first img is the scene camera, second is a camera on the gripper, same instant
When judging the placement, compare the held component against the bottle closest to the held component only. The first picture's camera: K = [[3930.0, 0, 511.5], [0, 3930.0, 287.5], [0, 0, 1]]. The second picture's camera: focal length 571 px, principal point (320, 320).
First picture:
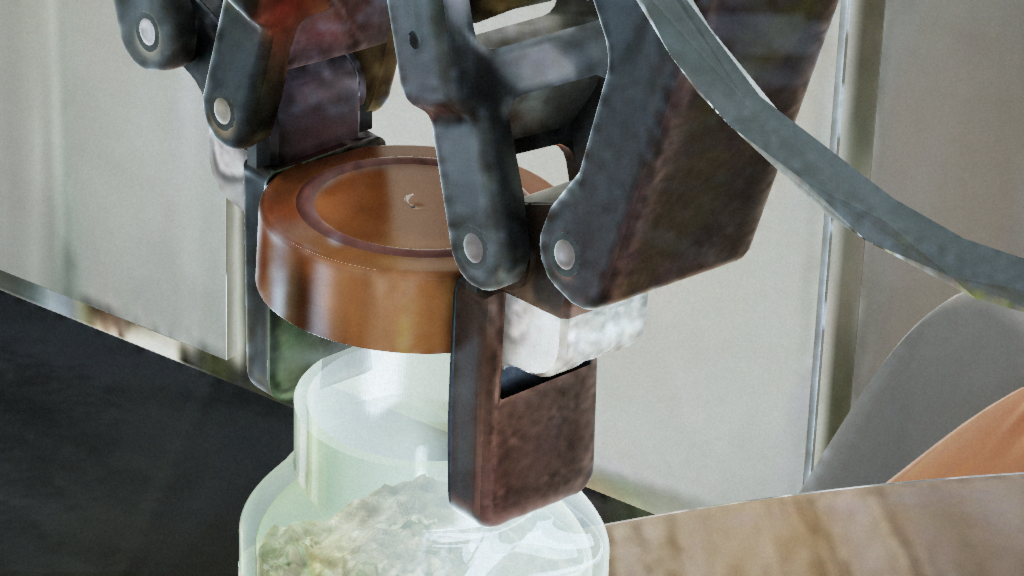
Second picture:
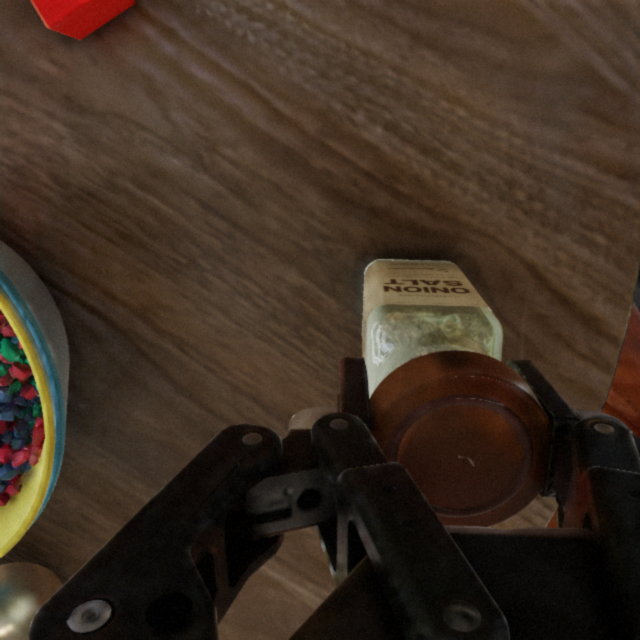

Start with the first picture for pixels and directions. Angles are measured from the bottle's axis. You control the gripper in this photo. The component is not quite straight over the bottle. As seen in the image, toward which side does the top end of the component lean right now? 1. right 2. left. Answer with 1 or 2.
1
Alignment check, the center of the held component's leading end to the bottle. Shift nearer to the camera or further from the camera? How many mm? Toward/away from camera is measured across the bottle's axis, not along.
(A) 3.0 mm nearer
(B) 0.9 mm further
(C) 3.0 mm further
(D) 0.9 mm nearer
C
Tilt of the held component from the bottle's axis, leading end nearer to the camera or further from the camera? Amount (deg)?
Nearer, 4 degrees
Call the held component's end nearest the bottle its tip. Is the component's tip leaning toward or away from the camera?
It's leaning toward the camera.
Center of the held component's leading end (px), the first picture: (412, 284)
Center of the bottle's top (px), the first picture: (426, 399)
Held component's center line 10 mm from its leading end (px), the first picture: (416, 219)
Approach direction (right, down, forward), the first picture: [-0.03, 0.88, 0.48]
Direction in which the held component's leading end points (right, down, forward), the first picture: [-0.06, 0.90, 0.42]
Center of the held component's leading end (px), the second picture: (450, 430)
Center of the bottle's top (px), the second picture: (441, 406)
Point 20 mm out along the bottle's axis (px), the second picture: (452, 441)
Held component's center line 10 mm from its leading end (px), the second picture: (457, 453)
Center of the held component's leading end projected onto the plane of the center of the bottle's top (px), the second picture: (439, 394)
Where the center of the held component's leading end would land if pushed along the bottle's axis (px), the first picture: (410, 409)
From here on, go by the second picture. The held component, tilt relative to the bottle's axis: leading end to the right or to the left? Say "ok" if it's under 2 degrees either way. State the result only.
ok
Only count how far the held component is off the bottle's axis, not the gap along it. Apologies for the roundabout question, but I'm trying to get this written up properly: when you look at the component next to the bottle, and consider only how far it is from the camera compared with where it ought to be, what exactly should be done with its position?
Move it farther from the camera
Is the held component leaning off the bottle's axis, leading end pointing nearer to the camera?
Yes
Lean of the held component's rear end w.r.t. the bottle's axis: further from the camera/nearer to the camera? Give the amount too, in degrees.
Further, 4 degrees
